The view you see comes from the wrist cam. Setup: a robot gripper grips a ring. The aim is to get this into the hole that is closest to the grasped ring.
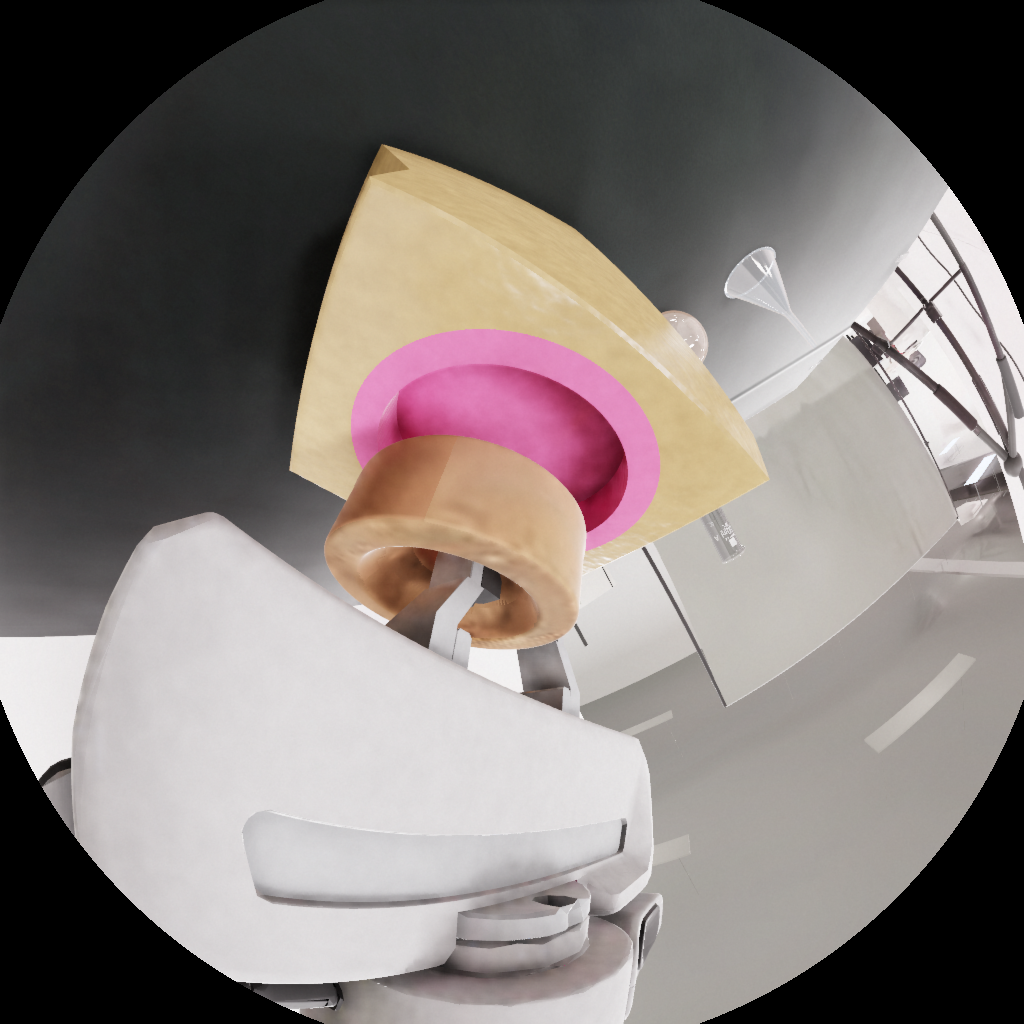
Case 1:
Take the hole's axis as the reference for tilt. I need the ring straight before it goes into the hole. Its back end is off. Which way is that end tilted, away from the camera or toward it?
Toward the camera.

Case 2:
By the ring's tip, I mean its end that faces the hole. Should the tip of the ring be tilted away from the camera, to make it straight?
No

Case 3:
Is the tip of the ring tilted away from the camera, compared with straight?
Yes

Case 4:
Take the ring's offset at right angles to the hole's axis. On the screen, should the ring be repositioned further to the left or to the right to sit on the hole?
It should be repositioned further to the right.

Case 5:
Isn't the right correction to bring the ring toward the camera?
Yes
